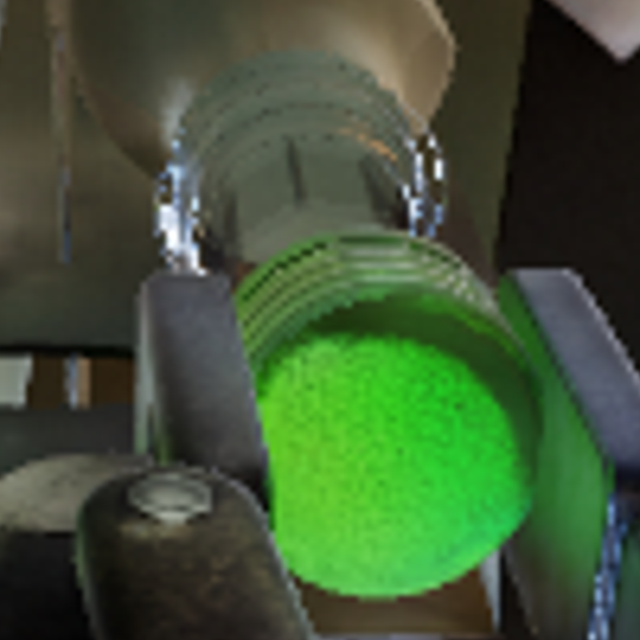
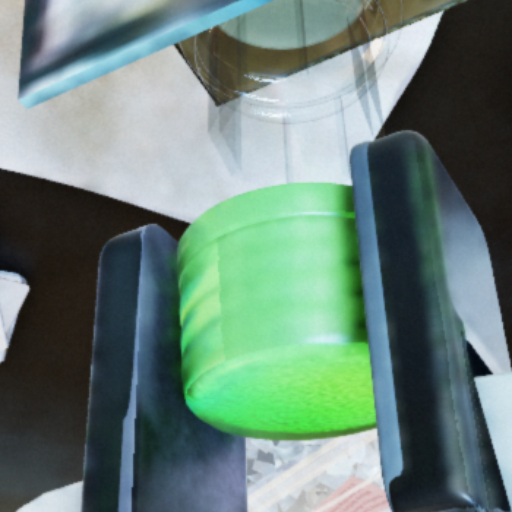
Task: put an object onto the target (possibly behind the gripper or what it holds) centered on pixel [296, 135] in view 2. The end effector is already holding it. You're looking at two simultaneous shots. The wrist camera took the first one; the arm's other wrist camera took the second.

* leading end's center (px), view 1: (356, 372)
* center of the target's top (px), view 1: (321, 299)
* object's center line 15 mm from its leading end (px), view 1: (387, 441)
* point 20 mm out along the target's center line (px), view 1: (344, 414)
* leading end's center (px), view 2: (296, 246)
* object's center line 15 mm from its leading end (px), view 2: (309, 376)
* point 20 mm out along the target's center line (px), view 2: (306, 271)
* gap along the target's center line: 15.2 mm
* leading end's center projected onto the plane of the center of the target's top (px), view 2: (290, 145)
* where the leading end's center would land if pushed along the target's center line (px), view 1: (338, 288)
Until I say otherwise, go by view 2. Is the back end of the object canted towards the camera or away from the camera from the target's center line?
away
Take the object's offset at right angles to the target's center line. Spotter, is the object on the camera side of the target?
No
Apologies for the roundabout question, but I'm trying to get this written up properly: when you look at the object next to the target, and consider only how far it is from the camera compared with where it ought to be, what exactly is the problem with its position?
It's too far from the camera
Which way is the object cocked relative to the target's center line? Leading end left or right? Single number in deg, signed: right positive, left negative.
-2
